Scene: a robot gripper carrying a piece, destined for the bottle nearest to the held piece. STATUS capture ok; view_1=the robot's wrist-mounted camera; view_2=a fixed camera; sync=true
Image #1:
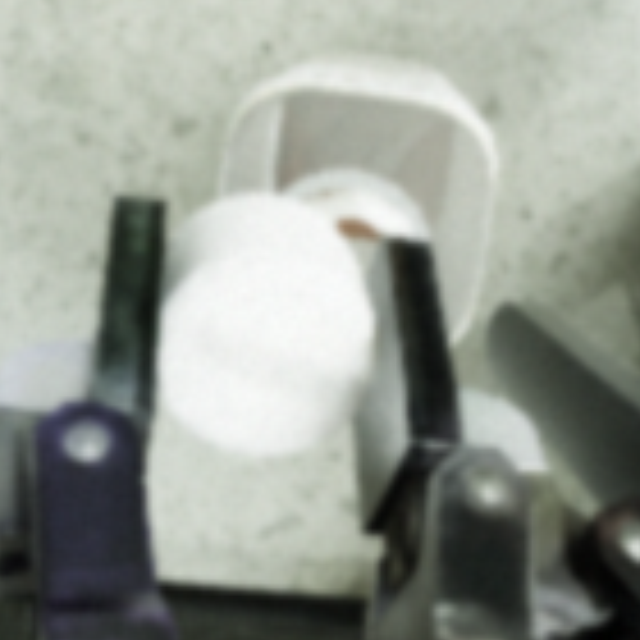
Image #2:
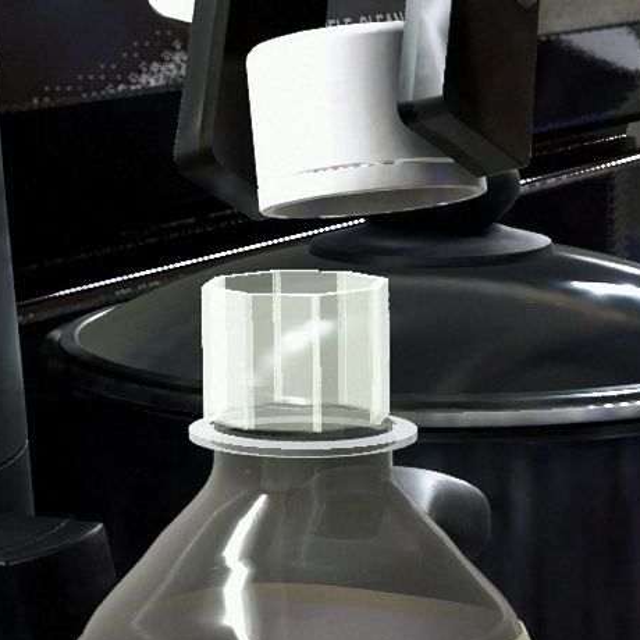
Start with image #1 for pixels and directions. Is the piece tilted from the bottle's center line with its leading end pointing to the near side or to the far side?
near side
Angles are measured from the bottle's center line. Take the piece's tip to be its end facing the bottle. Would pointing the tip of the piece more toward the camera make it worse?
Yes
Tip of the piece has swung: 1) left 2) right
1
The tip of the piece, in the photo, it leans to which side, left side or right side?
left
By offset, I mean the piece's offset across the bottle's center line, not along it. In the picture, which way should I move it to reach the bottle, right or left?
right
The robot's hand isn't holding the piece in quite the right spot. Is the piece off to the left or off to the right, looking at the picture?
It's off to the left.
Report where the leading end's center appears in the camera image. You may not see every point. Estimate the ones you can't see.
(257, 291)
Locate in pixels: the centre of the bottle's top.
(345, 288)
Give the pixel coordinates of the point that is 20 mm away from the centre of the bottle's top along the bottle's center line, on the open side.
(341, 324)
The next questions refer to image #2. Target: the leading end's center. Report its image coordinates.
(373, 204)
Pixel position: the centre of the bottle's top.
(295, 281)
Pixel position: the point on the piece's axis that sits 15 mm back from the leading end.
(361, 95)
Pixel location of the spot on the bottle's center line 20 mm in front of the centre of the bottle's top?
(292, 137)
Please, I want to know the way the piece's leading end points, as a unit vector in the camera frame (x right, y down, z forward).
[0.11, 0.99, -0.03]
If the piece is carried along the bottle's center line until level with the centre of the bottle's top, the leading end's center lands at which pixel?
(375, 286)
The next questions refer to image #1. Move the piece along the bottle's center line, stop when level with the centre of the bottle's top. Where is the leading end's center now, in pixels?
(265, 273)
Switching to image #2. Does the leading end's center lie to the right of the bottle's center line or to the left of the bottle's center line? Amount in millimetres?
11.0 mm right
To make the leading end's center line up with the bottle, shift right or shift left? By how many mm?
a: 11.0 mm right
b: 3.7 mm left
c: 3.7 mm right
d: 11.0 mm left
d
